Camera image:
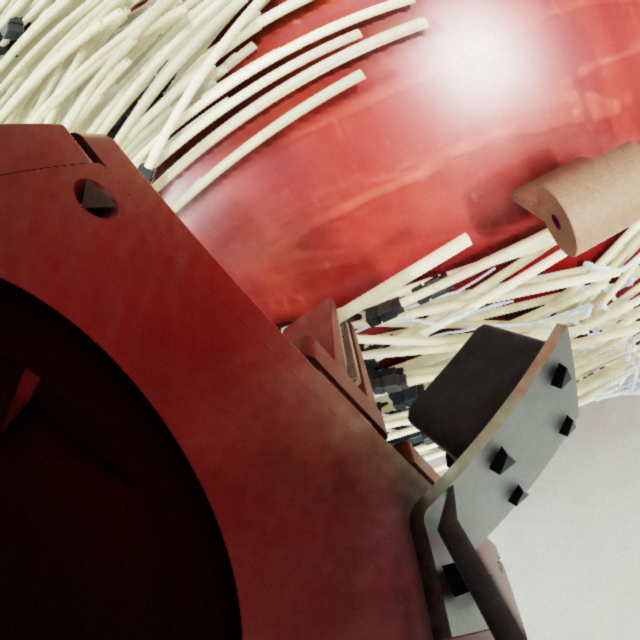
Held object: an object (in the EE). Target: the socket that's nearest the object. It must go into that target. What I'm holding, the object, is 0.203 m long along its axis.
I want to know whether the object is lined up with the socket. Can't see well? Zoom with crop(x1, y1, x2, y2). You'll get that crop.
crop(380, 120, 600, 340)
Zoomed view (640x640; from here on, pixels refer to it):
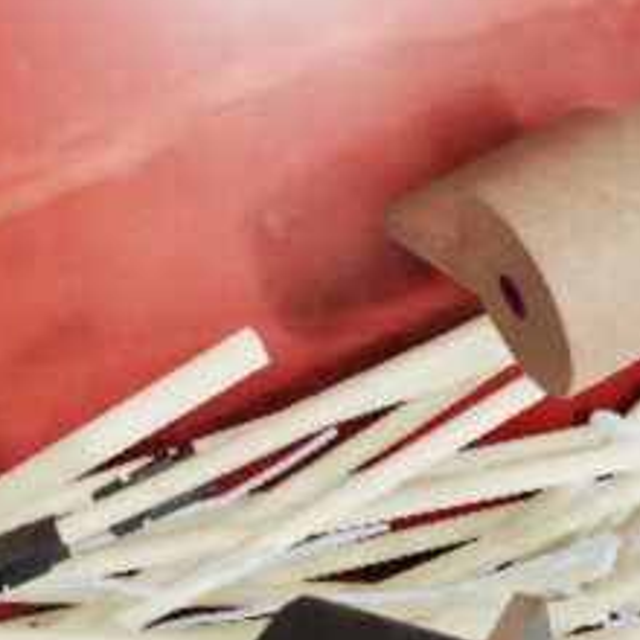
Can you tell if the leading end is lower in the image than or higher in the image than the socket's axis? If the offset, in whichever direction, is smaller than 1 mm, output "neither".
Higher
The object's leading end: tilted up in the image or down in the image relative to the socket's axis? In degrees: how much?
Up, 4 deg
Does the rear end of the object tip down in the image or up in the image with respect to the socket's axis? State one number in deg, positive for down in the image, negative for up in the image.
4
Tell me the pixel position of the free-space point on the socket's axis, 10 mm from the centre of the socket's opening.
[452, 328]
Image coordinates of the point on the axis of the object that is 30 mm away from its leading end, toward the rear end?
[60, 464]
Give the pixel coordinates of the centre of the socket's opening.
[512, 296]
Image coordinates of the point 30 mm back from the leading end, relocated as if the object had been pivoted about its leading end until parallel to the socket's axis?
[56, 450]
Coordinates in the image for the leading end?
[258, 344]
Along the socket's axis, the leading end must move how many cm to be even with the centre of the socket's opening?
3.5 cm
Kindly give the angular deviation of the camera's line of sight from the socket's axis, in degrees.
71 deg
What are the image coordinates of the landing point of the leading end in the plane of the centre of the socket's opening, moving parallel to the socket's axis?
[485, 225]
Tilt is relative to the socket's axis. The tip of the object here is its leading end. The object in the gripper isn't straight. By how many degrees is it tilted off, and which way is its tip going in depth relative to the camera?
6°, tip away from the camera
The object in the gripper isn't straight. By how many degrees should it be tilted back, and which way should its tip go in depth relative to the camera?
6°, tip toward the camera
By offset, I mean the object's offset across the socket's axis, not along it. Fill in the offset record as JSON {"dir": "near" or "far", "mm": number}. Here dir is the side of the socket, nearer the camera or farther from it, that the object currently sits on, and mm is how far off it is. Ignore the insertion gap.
{"dir": "near", "mm": 4}
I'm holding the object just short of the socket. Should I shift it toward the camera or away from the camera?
I should shift it away from the camera.
